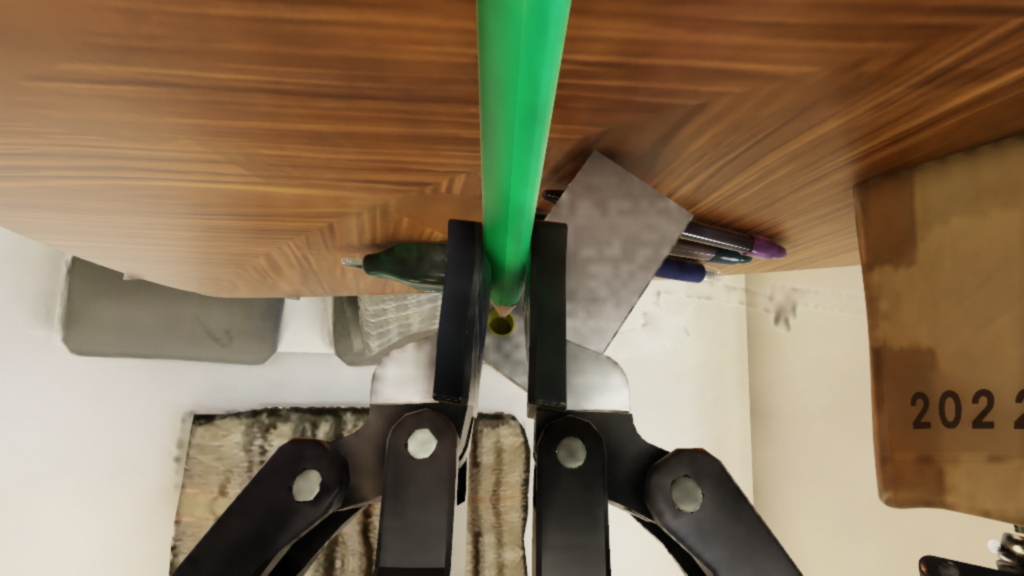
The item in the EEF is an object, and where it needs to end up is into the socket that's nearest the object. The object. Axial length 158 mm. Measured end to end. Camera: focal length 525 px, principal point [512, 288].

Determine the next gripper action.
Tilt the object's back end 9 degrees down in the image, pivoting on its leading end. Shift the object 1 mm down in the image. Then guide it straight in.
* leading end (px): [502, 318]
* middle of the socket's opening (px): [500, 322]
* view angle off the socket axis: 6 degrees
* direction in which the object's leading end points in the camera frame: [-0.04, 0.34, 0.94]

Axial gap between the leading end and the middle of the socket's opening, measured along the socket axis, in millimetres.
Unclear from nearly end-on: roughly 0 to 15 mm. A side view would settle it.
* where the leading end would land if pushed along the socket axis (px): [502, 319]
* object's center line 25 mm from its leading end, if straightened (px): [505, 306]
